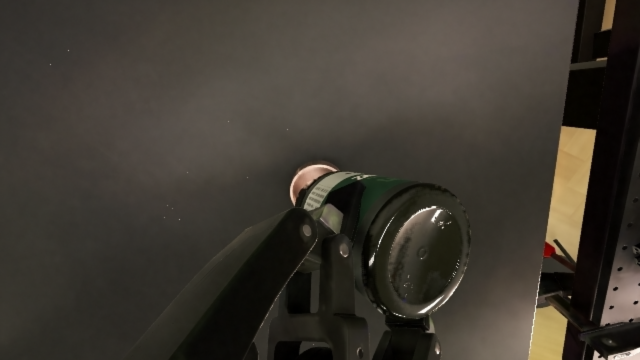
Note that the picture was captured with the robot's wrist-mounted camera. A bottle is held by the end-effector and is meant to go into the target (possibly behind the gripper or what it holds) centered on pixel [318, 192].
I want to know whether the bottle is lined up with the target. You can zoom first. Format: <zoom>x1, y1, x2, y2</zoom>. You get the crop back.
<zoom>180, 40, 500, 360</zoom>
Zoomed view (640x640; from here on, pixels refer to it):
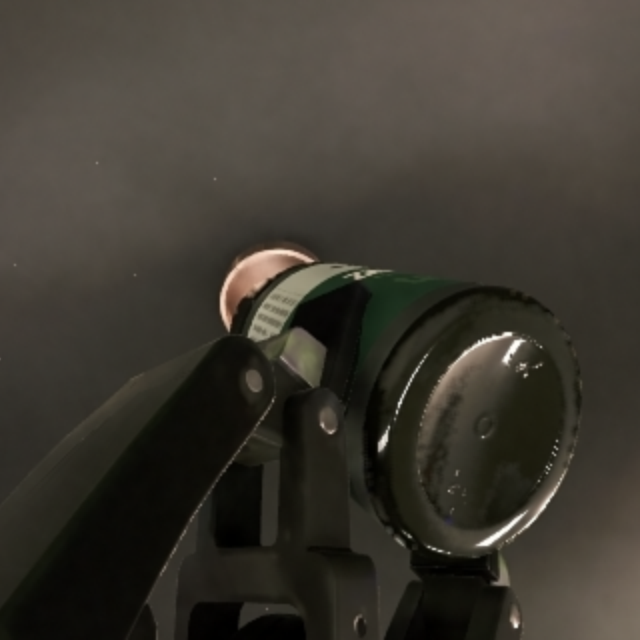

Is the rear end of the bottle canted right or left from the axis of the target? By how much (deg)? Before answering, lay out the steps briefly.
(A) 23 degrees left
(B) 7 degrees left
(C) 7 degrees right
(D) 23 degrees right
Leading end at (282, 330)
50 mm back along its center line: (344, 359)
If it were straight, that would be at (288, 393)
The difference has a component of 59.3 px right
At about 2.98 px/mm, that's 59.3 / 2.98 = 19.9 mm
Its rear end leans asin(19.9 / 50) = 23° that way, so its leading end points left
Final answer: D

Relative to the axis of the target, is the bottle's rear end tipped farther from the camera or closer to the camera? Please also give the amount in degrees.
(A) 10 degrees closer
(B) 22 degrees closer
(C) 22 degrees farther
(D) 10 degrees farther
A

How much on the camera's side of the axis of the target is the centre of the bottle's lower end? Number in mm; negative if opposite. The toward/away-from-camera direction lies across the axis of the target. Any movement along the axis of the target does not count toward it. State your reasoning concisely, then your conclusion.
Leading end at (282, 330), target at (277, 304)
Gap along the axis ≈ 18.6 mm
Pushed straight in, it lands at (280, 314)
Its miss has a component of 9.5 px farther from the camera
Scale that way ≈ 2.0 px/mm
Offset = 9.5 / 2.0 = 4.8 mm
Final answer: -4.8
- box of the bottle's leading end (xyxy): [229, 275, 330, 384]
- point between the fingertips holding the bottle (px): (404, 365)
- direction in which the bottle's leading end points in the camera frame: [-0.42, -0.10, 0.90]
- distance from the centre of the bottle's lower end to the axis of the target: 4.9 mm
